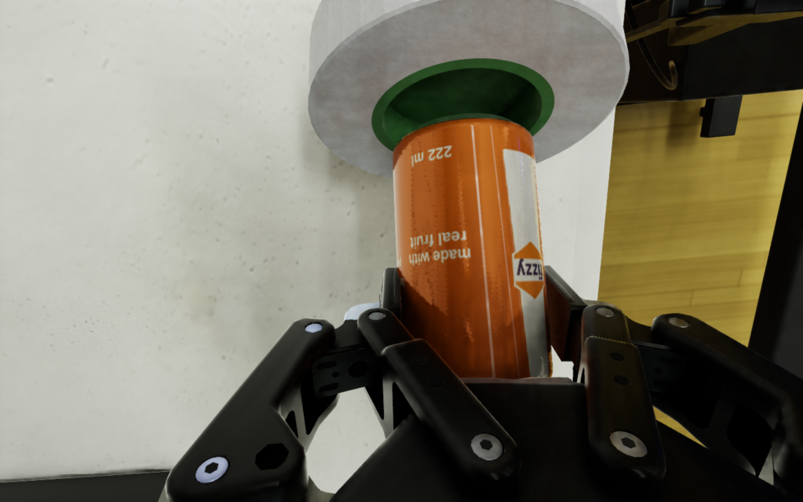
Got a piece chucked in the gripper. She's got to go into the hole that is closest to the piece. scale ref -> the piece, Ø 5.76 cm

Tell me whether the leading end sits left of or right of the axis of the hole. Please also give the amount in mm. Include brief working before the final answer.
Leading end at (460, 138), hole at (460, 122)
Gap along the axis ≈ 3.5 mm
Pushed straight in, it lands at (459, 130)
Its miss has a component of 1.1 px left
Scale that way ≈ 2.45 px/mm
Offset = 1.1 / 2.45 = 0.4 mm
=> 0.4 mm left

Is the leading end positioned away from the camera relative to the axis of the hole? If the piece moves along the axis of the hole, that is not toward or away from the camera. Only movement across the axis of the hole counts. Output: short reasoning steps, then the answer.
Leading end at (460, 138), hole at (460, 122)
Gap along the axis ≈ 3.5 mm
Pushed straight in, it lands at (459, 130)
Its miss has a component of 8.3 px away from the camera
Scale that way ≈ 1.31 px/mm
Offset = 8.3 / 1.31 = 6.3 mm
=> Yes

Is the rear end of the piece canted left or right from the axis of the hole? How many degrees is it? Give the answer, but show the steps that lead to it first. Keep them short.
Leading end at (460, 138)
50 mm back along its center line: (467, 256)
If it were straight, that would be at (469, 253)
The difference has a component of 1.7 px left
At about 2.56 px/mm, that's 1.7 / 2.56 = 0.7 mm
Its rear end leans asin(0.7 / 50) = 1° that way, so its leading end points right
=> 1 degree left

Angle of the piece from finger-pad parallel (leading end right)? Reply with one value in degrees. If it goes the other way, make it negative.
-2

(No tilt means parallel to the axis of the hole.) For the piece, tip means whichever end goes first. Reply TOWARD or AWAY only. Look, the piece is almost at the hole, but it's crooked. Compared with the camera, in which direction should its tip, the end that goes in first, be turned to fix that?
AWAY

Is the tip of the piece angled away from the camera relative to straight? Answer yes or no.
no

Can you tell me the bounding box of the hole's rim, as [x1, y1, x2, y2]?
[382, 68, 542, 159]

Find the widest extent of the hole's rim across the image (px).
161

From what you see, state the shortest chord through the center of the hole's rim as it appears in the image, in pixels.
88

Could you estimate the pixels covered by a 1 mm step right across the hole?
2.5

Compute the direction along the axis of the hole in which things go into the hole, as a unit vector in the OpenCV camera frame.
[-0.03, -0.97, 0.24]

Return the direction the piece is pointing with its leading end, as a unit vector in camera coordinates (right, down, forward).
[-0.04, -0.99, 0.11]

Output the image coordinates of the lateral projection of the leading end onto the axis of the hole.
(460, 130)
